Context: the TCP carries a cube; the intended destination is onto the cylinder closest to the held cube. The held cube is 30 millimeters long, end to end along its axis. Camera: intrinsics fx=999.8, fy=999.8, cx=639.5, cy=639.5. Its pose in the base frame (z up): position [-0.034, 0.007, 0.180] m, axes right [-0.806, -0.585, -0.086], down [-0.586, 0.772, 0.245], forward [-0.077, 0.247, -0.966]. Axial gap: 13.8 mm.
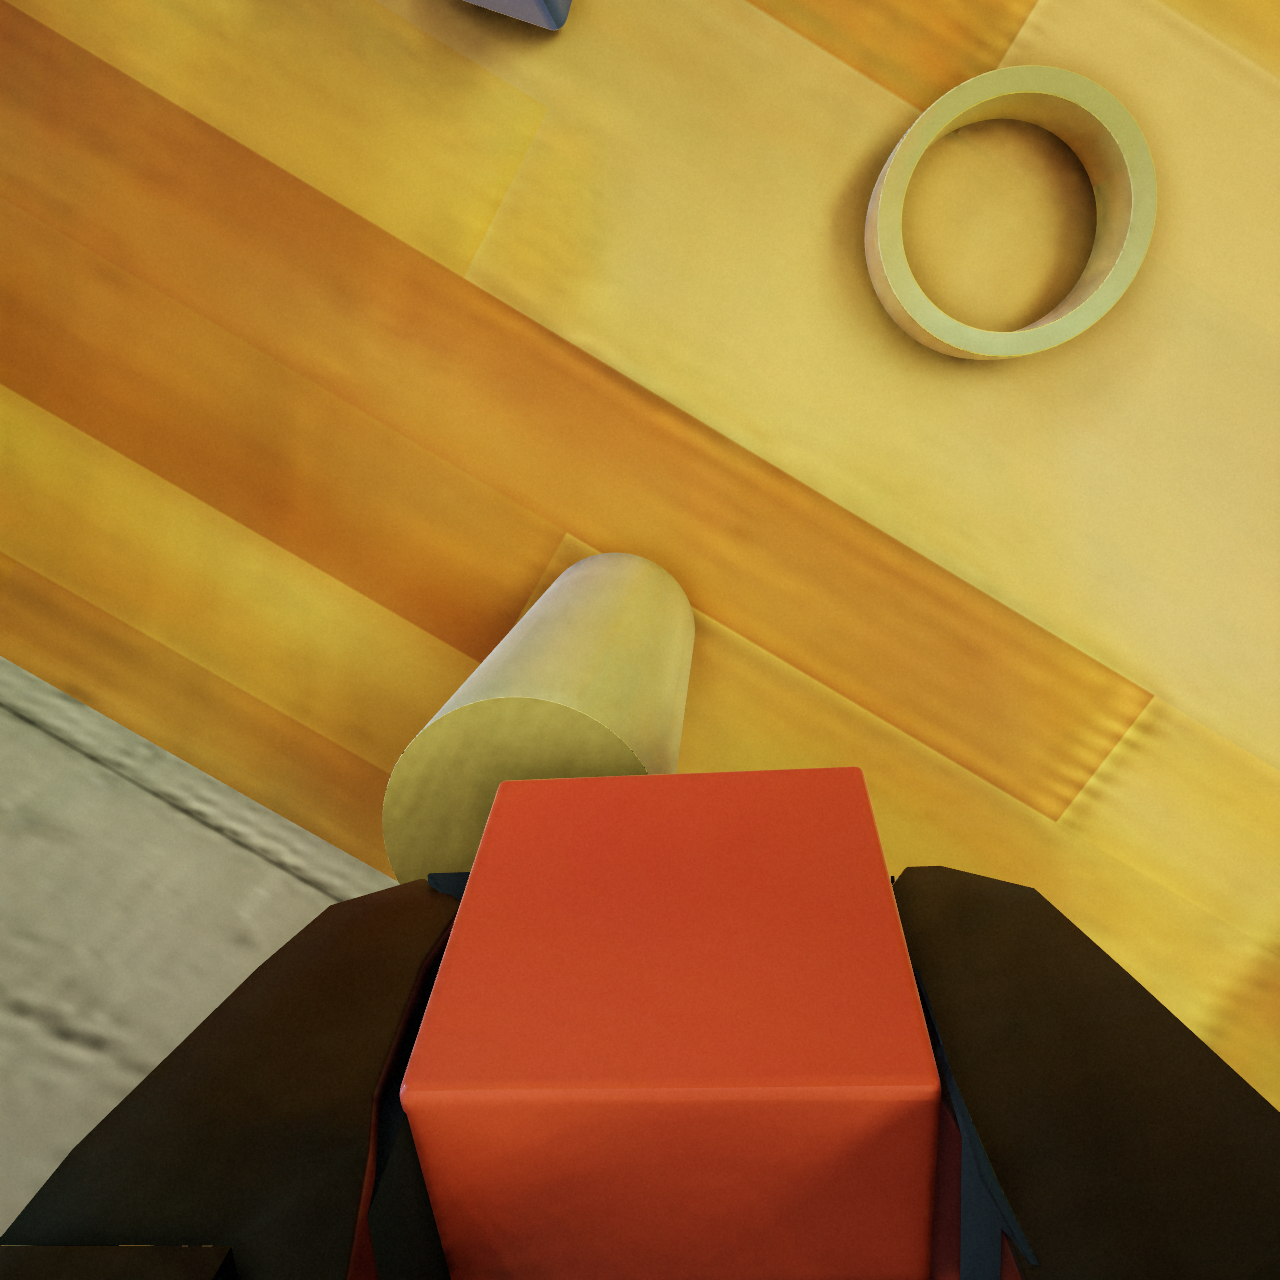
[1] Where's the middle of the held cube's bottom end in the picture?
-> (690, 914)
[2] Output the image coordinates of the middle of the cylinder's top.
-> (522, 834)
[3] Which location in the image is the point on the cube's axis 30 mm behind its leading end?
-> (681, 1256)
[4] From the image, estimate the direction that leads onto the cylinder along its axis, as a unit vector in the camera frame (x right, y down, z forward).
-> [0.09, -0.24, 0.97]
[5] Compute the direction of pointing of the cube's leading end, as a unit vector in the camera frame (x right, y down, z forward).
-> [0.06, -0.43, 0.90]
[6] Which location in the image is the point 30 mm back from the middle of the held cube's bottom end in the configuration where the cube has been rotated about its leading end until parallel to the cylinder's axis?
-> (670, 1180)
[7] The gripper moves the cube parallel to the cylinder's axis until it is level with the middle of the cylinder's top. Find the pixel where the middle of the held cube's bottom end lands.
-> (695, 843)
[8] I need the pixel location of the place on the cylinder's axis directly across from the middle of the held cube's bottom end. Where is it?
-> (491, 902)
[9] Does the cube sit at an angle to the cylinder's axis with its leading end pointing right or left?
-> Left
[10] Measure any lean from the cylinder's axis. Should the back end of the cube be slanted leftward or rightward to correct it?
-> It should be slanted leftward.
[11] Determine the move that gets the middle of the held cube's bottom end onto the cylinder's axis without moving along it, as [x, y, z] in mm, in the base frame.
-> [14.3, 10.0, 0.0]
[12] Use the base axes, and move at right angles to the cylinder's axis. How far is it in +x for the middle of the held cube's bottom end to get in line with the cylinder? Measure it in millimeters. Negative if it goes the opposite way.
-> 14
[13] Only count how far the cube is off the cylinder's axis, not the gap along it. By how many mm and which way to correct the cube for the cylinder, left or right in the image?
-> 17 mm left
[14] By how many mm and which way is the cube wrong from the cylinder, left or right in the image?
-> 17 mm right
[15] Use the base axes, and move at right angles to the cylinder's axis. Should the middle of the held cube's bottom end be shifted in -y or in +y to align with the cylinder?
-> +y
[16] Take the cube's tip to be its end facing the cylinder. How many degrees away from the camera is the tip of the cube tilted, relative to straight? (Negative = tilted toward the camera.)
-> -11°
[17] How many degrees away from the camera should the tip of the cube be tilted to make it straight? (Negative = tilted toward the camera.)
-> 11°
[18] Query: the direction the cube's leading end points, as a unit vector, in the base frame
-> [0.13, -0.15, -0.98]
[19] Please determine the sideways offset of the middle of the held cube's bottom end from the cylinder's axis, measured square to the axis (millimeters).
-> 17 mm
